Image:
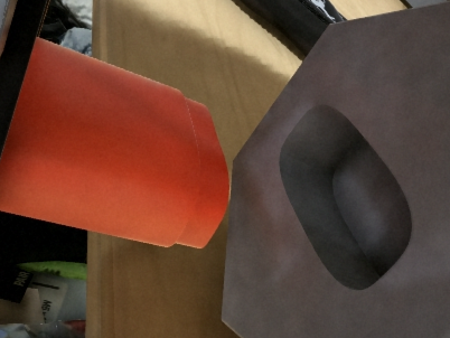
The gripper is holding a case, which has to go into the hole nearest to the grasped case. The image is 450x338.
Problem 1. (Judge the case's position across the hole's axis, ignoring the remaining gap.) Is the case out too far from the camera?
Yes

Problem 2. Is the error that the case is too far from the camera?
Yes

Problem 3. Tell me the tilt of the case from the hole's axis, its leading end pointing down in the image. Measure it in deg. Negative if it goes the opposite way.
-3.9

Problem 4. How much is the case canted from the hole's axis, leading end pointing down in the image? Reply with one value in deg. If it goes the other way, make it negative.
-3.9

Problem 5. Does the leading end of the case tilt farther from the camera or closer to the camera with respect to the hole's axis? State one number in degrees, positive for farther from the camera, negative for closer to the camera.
-5.0
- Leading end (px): (200, 168)
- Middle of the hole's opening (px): (333, 185)
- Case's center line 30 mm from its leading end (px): (46, 121)
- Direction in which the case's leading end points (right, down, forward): [0.83, 0.24, 0.50]
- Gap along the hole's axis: 15.5 mm
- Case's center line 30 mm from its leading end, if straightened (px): (50, 111)
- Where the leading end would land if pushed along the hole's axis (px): (257, 190)
